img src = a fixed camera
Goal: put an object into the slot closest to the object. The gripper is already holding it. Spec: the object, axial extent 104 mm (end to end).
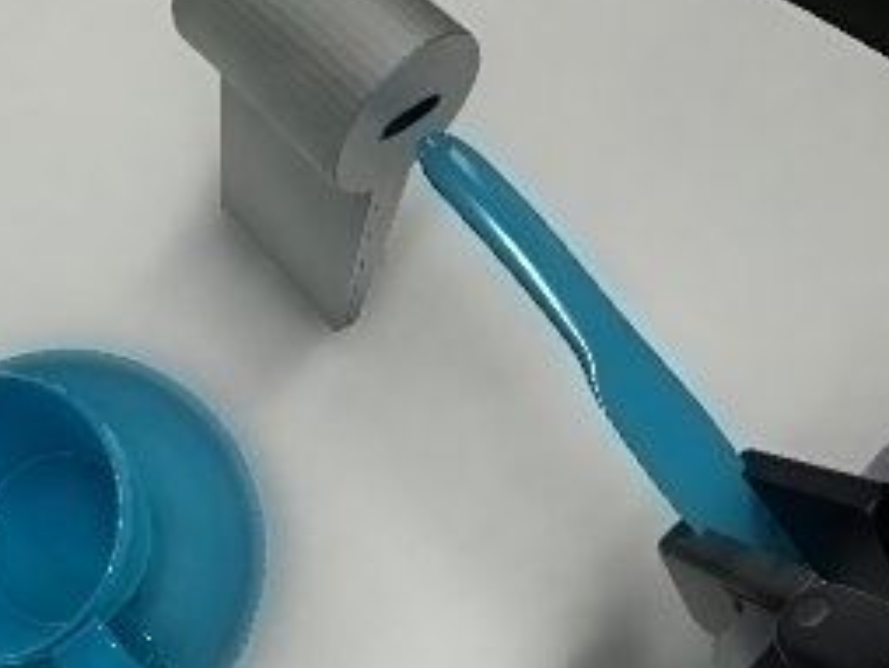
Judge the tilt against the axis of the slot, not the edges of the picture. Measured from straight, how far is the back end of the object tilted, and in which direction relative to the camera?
5°, away from the camera
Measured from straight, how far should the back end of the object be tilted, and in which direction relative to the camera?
5°, toward the camera
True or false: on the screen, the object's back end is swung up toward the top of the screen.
False
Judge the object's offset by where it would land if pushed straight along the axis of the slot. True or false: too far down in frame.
True
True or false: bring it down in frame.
False
